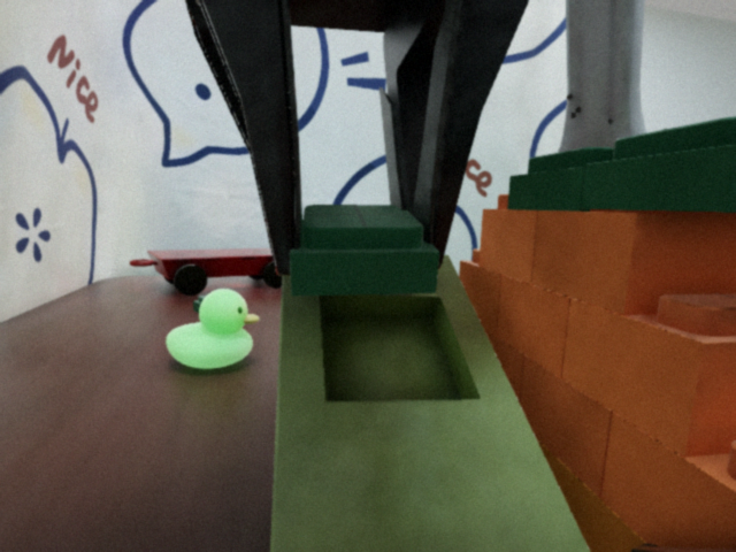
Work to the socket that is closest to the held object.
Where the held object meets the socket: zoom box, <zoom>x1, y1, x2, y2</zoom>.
<zoom>150, 90, 590, 530</zoom>
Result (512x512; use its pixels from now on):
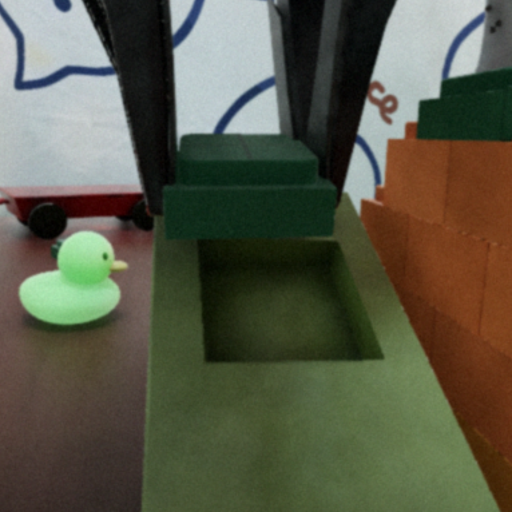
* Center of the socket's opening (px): [282, 292]
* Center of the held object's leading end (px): [242, 210]
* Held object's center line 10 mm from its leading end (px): [243, 164]
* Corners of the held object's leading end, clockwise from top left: [171, 189], [299, 188], [333, 236], [164, 240]
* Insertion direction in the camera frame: [-0.16, 0.78, 0.60]
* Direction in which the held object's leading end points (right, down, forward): [-0.03, 0.94, 0.34]
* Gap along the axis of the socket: 11.7 mm
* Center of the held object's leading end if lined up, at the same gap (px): [293, 251]
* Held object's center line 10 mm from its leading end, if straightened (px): [249, 170]
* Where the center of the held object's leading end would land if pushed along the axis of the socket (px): [235, 250]
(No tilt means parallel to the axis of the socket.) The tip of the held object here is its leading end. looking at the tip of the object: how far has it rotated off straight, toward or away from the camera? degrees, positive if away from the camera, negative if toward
-16°
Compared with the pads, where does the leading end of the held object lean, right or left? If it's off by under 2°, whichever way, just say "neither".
neither
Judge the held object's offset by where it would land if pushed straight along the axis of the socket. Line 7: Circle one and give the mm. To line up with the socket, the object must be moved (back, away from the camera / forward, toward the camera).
Forward, toward the camera, 9.5 mm
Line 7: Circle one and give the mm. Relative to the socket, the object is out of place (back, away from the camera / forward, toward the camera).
Back, away from the camera, 9.5 mm
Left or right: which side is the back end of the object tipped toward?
Left
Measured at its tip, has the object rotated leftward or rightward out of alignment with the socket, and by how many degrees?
Rightward, 10°
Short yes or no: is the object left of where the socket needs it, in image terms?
Yes
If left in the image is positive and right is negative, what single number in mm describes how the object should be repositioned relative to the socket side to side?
-12.0 mm
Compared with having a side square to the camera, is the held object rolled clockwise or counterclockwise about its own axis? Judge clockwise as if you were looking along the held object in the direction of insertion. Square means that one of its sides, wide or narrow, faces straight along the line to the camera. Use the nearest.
Counterclockwise
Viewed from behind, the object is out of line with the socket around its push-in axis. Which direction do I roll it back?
Counterclockwise
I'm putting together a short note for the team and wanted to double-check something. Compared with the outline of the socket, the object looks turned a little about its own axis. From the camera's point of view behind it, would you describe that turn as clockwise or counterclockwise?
Clockwise
